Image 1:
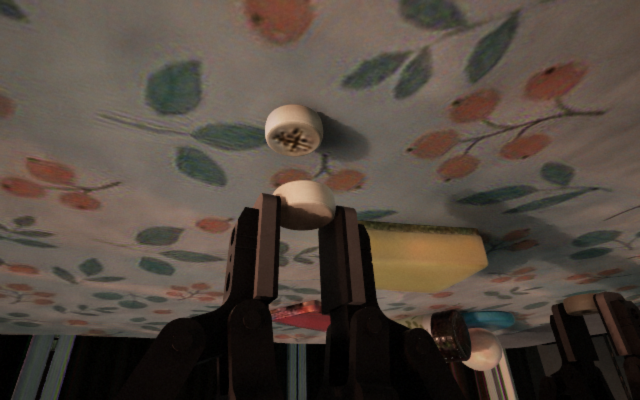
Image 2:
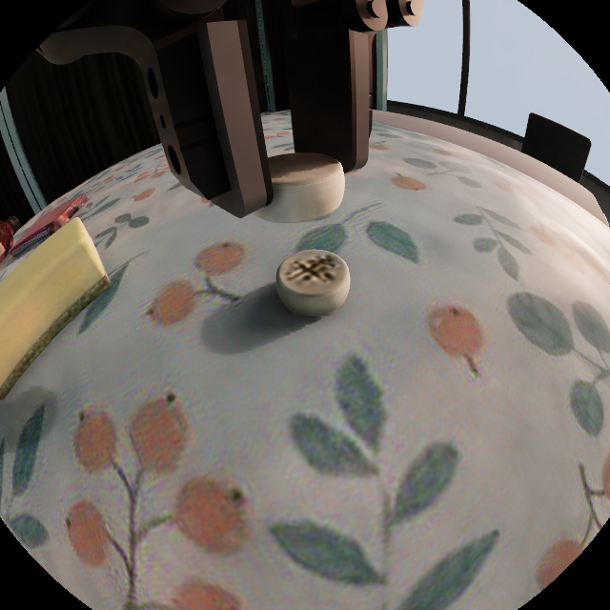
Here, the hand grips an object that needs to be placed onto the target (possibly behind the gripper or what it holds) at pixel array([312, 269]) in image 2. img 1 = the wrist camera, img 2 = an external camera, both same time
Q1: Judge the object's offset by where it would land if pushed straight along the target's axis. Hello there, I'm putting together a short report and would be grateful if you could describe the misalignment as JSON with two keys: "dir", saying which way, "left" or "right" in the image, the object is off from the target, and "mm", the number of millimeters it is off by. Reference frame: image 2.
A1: {"dir": "left", "mm": 3}

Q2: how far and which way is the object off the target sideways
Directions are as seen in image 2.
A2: 3 mm left

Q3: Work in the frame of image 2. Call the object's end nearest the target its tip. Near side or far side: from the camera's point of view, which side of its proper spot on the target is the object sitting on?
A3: Near side

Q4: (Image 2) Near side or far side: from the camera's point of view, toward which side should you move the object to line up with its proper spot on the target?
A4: Far side
